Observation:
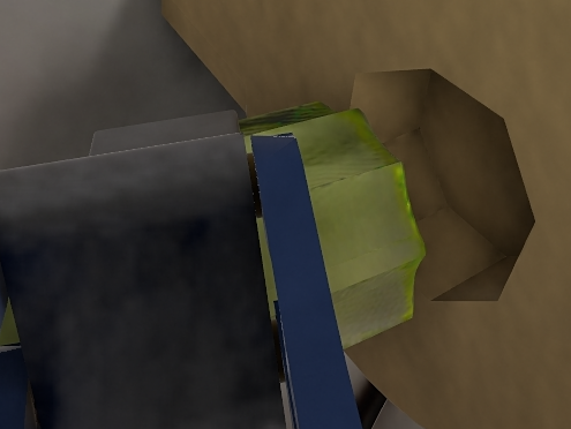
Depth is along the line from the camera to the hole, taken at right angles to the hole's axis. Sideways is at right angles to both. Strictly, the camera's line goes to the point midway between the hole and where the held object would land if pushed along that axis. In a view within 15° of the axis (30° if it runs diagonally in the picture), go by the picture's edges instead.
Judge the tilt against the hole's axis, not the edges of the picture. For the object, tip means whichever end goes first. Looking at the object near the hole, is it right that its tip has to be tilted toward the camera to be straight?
No

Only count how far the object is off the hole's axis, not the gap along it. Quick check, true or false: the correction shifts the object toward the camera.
True

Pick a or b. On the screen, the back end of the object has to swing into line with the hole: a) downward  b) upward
a
